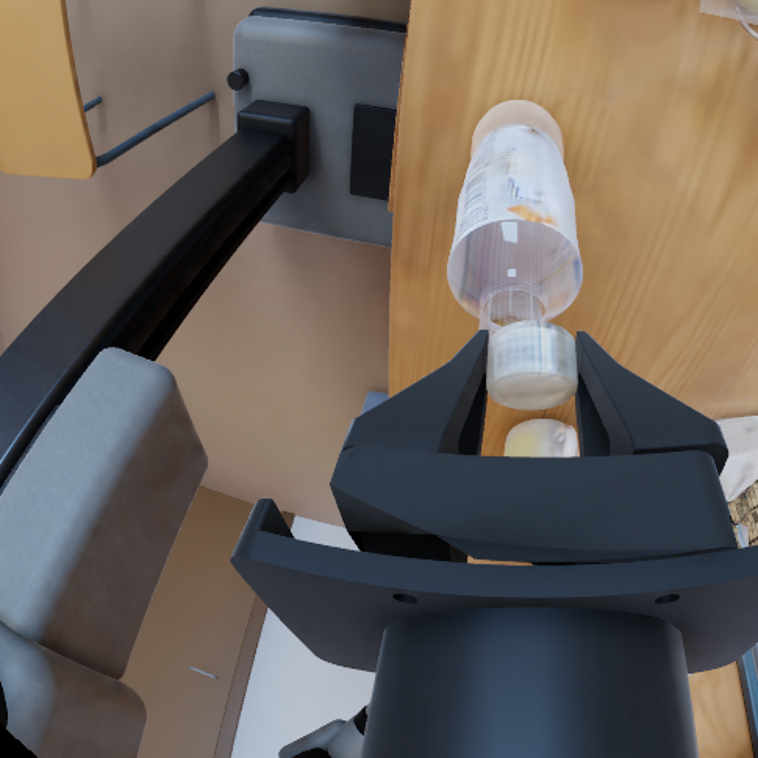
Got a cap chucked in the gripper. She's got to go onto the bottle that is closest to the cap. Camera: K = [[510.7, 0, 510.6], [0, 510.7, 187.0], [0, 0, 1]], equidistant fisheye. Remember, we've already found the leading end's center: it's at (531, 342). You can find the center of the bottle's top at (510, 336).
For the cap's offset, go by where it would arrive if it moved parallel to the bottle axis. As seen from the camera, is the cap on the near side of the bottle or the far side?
near

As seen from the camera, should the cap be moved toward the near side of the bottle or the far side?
far

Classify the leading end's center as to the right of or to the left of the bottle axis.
Right

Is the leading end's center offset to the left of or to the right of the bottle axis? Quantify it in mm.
7 mm right

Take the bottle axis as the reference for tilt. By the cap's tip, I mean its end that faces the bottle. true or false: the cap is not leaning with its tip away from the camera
true

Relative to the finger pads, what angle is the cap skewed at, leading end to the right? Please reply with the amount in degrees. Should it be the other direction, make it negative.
-1.7

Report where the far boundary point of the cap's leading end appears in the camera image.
(530, 363)

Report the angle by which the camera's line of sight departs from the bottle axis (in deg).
43.9

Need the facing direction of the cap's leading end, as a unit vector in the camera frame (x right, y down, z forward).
[0.00, -0.63, 0.77]

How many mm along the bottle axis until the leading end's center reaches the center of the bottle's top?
16 mm

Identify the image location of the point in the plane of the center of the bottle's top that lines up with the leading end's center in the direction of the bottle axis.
(530, 310)

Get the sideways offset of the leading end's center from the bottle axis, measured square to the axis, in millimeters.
15
